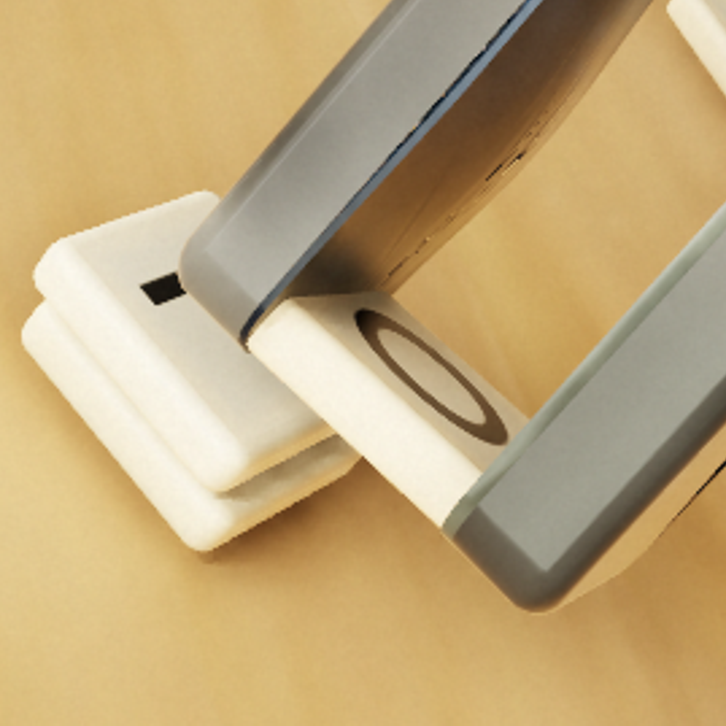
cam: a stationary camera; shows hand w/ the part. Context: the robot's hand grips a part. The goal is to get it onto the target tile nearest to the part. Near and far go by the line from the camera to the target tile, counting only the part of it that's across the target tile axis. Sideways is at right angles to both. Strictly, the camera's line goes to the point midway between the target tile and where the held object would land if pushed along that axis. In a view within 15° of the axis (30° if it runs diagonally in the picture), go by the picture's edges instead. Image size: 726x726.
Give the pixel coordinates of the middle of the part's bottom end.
[389, 424]

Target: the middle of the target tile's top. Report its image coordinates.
[227, 312]

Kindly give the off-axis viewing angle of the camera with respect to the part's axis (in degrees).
73

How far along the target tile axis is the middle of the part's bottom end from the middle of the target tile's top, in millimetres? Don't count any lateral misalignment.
3.8 mm

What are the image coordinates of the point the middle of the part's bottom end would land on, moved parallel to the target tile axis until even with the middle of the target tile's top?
[355, 461]

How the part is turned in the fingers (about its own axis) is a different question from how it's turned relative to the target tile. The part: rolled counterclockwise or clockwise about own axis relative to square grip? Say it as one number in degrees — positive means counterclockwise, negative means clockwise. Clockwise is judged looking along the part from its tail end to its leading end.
8

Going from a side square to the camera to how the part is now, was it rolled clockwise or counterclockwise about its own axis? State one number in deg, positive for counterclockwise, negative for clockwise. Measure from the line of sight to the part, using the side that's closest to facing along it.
-3

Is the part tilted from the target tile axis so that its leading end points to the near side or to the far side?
Near side

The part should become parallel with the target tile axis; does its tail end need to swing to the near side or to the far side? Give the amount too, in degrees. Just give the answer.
17° to the near side

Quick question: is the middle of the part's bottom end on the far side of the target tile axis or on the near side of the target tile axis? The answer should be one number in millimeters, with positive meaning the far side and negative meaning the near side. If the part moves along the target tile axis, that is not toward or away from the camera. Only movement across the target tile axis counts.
-3.0

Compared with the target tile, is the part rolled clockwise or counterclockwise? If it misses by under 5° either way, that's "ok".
Counterclockwise

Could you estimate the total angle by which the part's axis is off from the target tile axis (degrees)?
17

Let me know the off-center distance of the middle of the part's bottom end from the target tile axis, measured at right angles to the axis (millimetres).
12.4
